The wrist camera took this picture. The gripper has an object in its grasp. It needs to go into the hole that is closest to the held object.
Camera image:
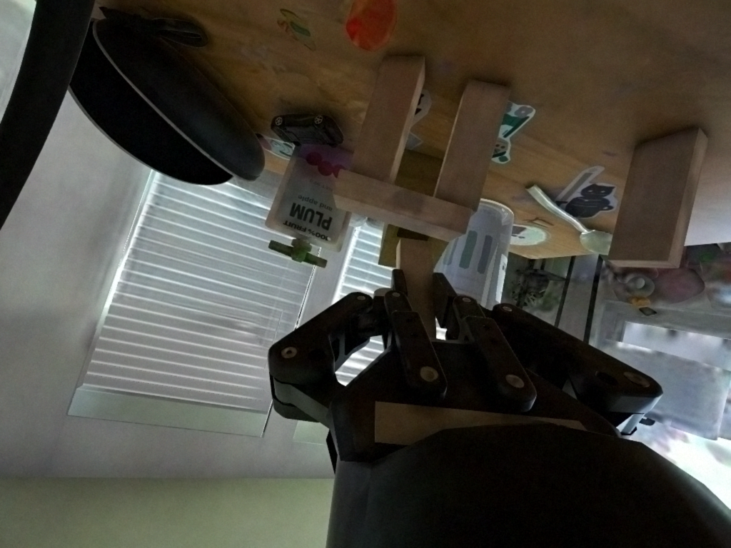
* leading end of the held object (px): (413, 244)
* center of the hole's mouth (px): (414, 232)
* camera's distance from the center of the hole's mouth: 20.8 cm
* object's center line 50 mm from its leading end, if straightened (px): (411, 299)
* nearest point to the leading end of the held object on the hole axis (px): (413, 248)
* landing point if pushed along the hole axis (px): (414, 228)

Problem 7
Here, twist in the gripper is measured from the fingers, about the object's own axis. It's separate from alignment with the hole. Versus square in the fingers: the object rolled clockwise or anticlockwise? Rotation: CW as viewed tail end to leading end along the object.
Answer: clockwise

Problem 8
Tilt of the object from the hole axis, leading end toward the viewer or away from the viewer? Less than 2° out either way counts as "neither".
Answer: toward

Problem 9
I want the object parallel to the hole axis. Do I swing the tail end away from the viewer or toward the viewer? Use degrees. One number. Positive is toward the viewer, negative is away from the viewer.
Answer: 11

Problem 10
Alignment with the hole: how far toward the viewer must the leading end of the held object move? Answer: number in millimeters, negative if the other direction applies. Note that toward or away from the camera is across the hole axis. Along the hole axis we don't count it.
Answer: -4.4

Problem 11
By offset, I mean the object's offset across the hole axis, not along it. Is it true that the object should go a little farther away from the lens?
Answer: Yes

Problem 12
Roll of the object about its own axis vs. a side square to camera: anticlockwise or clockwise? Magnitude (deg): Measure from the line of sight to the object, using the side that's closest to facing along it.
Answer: clockwise, 16°
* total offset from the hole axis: 4.4 mm
